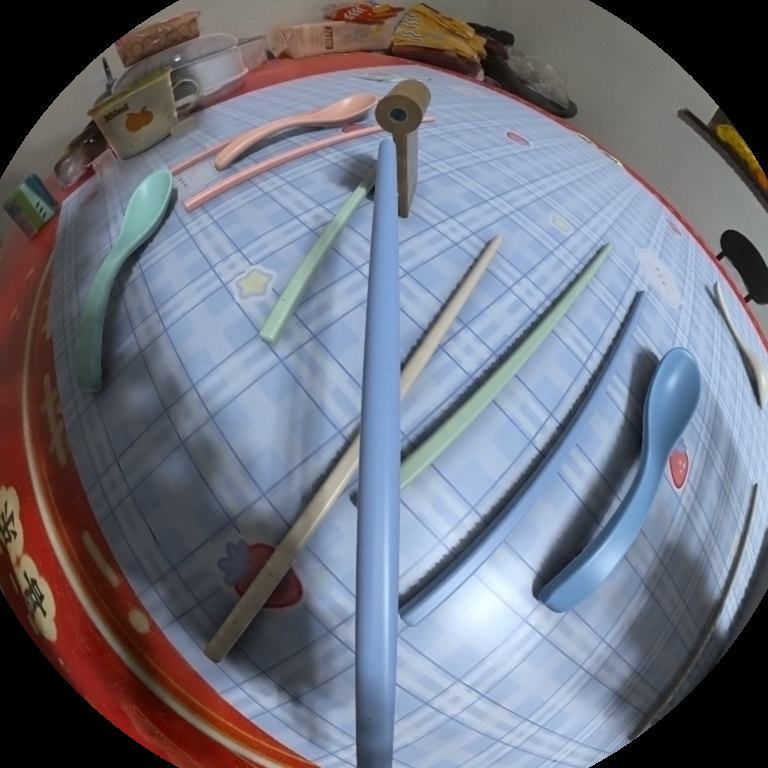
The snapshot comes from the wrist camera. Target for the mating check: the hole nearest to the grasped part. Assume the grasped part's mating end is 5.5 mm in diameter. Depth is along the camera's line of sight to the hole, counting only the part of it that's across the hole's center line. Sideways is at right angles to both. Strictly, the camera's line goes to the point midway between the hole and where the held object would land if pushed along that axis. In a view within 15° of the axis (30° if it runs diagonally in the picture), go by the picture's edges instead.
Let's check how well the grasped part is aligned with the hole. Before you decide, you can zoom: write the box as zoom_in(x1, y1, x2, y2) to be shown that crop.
zoom_in(340, 80, 450, 190)
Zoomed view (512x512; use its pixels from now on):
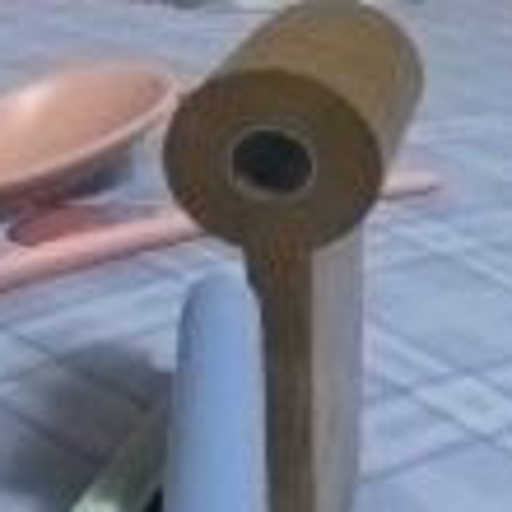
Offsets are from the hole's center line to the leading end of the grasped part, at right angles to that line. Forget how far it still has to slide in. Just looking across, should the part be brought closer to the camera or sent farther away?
farther away
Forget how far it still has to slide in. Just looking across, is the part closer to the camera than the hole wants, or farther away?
closer
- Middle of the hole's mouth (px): [270, 164]
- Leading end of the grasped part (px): [221, 281]
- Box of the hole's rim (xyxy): [230, 130, 311, 198]
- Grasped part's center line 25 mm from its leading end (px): [216, 454]
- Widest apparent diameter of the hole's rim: 82 px
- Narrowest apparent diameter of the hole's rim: 68 px
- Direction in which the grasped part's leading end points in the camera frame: [0.02, -0.95, 0.32]
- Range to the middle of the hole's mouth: 14.1 cm
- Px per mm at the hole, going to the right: 11.1
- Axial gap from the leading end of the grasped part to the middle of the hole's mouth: 0.0364 m
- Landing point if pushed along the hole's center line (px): [304, 146]
